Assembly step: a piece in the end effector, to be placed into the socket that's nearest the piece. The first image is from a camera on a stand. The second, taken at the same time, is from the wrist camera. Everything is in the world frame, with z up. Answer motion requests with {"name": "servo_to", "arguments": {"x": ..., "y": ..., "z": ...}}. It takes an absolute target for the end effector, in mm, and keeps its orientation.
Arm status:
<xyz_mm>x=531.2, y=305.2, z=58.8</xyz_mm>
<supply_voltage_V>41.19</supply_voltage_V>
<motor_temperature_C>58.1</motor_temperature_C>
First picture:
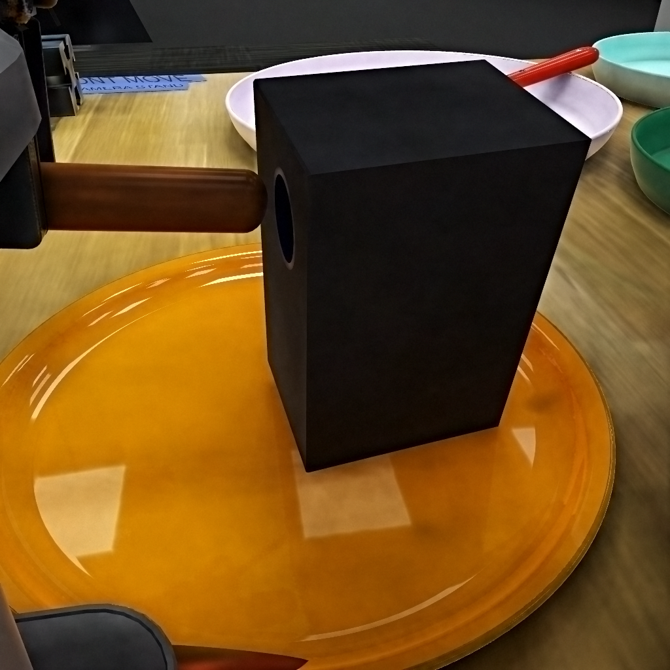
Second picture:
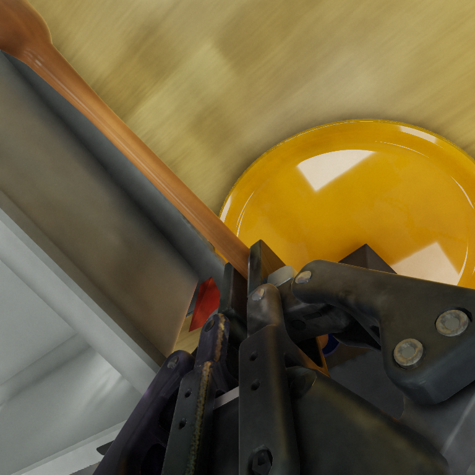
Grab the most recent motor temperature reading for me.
58.1 C
